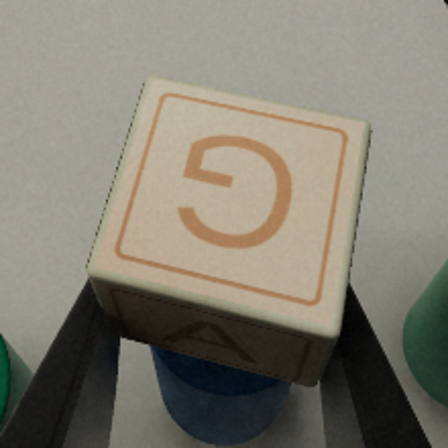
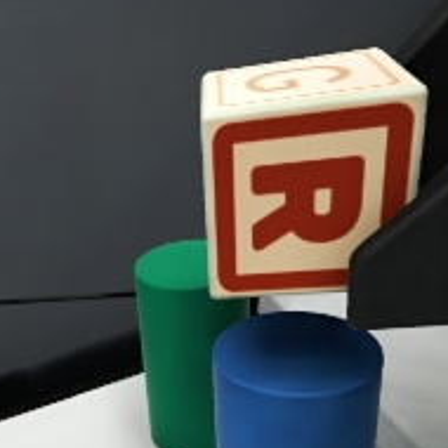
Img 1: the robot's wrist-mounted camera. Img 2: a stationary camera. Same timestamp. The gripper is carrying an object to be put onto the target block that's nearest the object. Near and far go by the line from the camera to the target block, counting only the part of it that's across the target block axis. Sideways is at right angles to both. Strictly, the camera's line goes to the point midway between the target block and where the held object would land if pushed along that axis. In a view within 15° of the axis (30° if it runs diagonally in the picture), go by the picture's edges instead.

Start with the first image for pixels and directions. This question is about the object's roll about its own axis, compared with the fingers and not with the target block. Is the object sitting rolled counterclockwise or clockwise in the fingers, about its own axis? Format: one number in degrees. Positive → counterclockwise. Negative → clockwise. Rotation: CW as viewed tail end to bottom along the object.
-12

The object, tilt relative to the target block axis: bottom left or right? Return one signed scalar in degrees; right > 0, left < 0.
-1
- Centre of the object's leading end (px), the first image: [231, 268]
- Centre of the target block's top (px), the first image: [228, 303]
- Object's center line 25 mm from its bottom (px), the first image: [239, 206]
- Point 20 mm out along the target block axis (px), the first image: [232, 266]
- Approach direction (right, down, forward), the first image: [0.04, 0.52, 0.85]
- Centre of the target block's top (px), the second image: [294, 348]
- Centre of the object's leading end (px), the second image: [294, 256]
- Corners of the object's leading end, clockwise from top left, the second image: [209, 229], [369, 216], [410, 292], [209, 303]
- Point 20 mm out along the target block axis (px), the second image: [296, 246]
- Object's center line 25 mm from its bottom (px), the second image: [296, 105]
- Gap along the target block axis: 18.2 mm
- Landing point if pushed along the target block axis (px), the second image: [292, 348]
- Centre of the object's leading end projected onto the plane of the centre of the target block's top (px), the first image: [228, 301]
